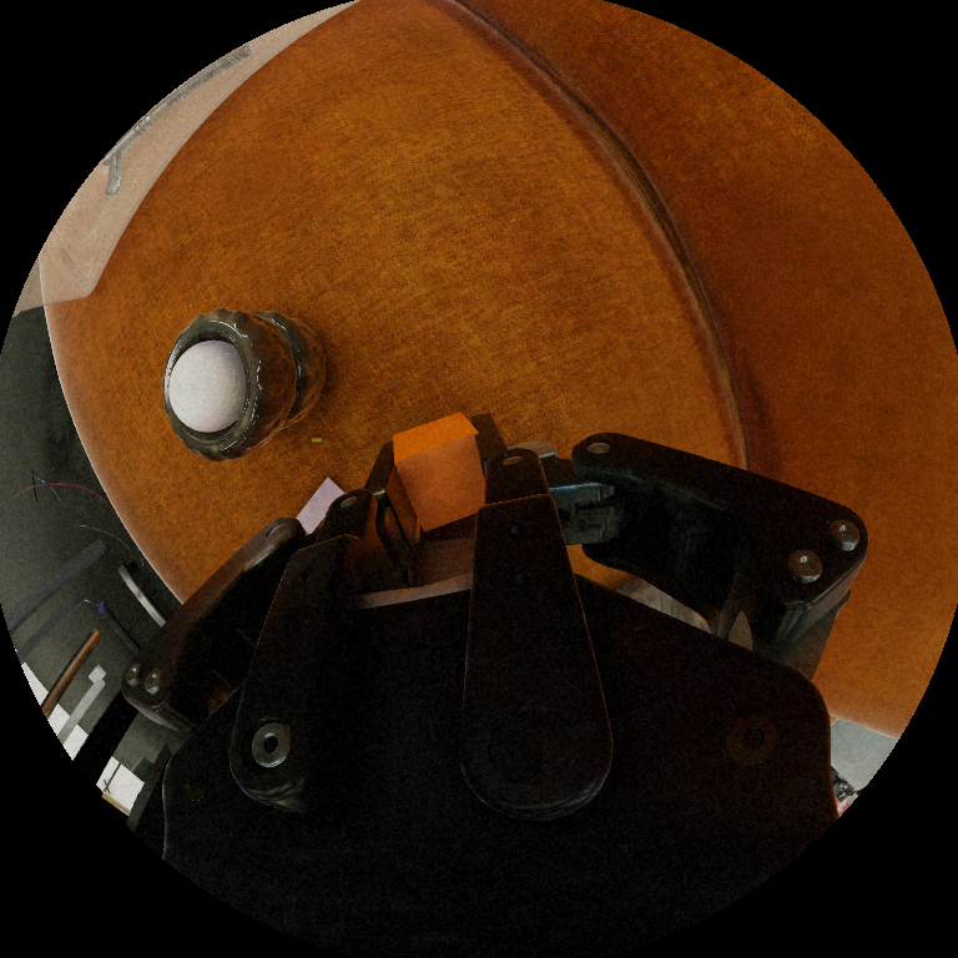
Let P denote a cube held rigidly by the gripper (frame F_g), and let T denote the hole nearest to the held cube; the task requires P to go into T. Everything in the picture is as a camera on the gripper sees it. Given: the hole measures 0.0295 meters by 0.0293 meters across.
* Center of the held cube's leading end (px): x=454, y=500
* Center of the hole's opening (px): x=454, y=509
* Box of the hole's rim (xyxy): [411, 480, 500, 542]
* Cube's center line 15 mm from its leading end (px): x=440, y=462
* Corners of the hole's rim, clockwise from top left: x=415, y=487, x=489, y=480, x=500, y=535, x=411, y=542
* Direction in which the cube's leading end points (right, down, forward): [0.25, 0.85, 0.47]
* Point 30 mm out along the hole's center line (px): x=447, y=436
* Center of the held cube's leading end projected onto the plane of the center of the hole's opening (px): x=455, y=512
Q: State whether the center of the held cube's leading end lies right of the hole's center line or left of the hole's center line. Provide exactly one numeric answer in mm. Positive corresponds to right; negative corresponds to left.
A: 0.3
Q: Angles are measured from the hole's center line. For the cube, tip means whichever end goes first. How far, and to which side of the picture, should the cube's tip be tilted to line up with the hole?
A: 12° to the left
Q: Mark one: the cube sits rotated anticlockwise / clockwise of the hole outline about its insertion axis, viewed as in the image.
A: anticlockwise
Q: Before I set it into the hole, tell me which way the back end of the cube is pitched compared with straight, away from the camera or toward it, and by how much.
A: Away from the camera by 10°
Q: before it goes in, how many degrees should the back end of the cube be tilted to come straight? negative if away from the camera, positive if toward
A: +10°
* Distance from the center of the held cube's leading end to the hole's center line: 1.9 mm
